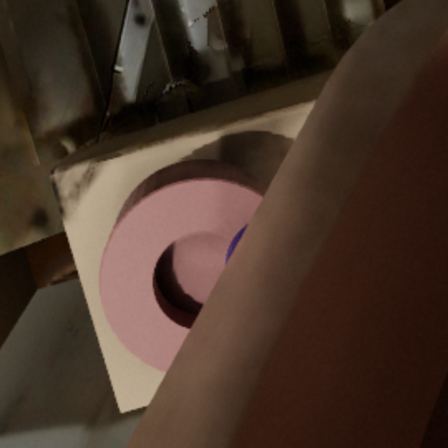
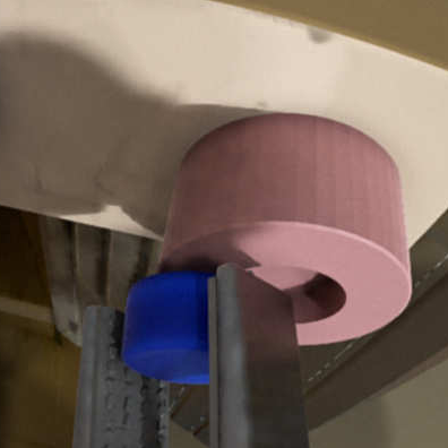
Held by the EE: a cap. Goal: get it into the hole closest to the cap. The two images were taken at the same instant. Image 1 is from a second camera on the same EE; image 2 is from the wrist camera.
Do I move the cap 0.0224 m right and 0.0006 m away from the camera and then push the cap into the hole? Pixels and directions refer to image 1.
No. That move goes the wrong way. Tilt the cap's rear end 6° right, pivoting on its leading end. Move the cap 0.0224 m left and 0.0006 m away from the camera. Then slide it straight in.
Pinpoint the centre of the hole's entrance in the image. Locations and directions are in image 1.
(204, 281)
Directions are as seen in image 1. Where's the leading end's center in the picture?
(276, 265)
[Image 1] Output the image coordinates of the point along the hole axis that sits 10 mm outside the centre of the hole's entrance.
(206, 295)
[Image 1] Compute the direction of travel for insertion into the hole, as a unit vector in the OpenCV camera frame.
[-0.08, -0.10, 0.99]
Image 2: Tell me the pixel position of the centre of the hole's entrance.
(282, 297)
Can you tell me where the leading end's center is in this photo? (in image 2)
(192, 301)
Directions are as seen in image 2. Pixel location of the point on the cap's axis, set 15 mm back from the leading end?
(188, 359)
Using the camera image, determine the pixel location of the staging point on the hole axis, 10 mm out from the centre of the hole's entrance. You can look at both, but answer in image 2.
(280, 334)
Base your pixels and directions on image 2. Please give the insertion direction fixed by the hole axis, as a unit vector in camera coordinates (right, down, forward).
[0.17, -0.83, 0.53]
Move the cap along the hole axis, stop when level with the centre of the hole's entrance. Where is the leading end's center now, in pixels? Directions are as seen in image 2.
(195, 281)
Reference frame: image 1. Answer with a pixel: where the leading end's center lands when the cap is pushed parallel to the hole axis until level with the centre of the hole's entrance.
(273, 259)
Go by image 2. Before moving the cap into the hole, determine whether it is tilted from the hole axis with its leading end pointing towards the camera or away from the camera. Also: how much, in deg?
towards, 1°
